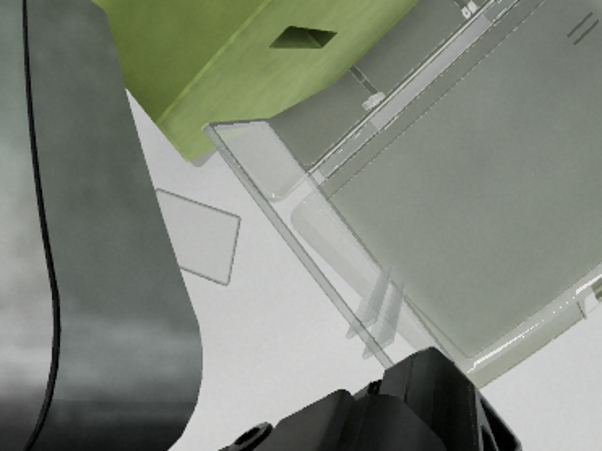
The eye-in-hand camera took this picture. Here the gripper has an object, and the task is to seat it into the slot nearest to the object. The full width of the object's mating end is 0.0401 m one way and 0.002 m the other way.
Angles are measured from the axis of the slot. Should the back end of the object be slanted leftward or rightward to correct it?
It should be slanted rightward.
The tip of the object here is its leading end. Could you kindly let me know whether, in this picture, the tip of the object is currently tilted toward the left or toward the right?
The tip is tilted toward the right.
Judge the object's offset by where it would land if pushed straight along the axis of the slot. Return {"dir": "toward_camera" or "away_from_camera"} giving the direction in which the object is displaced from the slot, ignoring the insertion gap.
{"dir": "toward_camera"}
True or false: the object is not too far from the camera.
True
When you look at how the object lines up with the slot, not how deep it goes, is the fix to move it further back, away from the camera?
Yes
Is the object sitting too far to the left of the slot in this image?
Yes
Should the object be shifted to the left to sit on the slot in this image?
No
